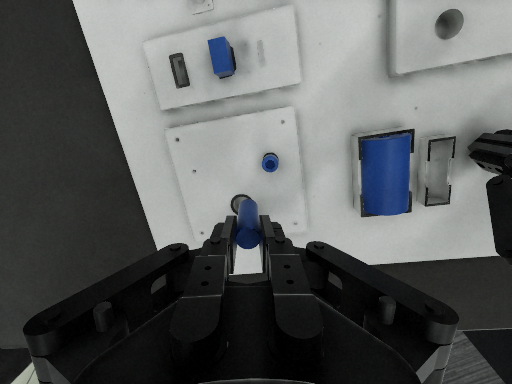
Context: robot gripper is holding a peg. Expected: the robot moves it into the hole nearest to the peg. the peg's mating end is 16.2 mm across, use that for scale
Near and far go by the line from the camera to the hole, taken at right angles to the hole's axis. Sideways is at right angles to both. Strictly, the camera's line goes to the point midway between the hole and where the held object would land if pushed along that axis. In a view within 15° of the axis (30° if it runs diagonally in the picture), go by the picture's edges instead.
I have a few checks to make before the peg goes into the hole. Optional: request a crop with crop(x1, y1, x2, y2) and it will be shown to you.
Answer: crop(200, 150, 300, 250)
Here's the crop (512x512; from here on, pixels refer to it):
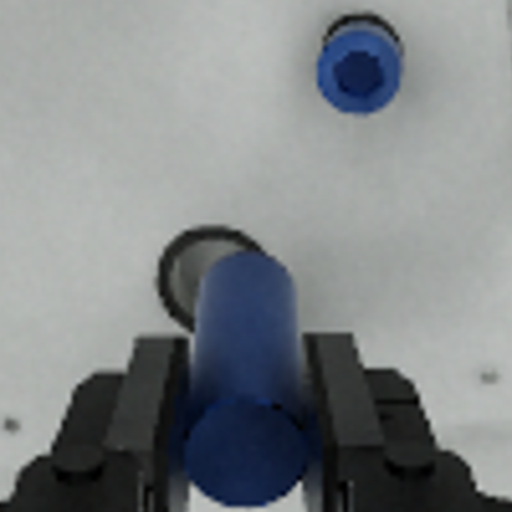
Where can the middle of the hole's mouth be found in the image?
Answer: x=217, y=284
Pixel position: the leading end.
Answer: x=247, y=295
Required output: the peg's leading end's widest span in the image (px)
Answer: 98 px
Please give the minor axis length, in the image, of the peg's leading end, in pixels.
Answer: 90 px
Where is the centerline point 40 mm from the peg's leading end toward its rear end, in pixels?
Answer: x=245, y=414
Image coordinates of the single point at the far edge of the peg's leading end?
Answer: x=230, y=337
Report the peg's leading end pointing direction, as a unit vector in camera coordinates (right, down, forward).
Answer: [-0.02, -0.33, 0.94]
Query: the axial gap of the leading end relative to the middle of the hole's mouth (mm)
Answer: 15.5 mm
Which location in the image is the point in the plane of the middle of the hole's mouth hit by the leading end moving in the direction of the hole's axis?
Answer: x=259, y=261
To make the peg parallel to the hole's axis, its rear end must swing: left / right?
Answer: Left
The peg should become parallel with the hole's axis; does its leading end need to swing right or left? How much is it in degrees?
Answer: Right, 7°
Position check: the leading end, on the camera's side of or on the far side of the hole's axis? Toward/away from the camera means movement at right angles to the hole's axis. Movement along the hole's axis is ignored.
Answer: Camera's side
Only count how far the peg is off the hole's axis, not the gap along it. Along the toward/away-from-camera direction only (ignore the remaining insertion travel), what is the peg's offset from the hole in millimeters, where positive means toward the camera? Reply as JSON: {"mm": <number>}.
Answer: {"mm": 7.0}
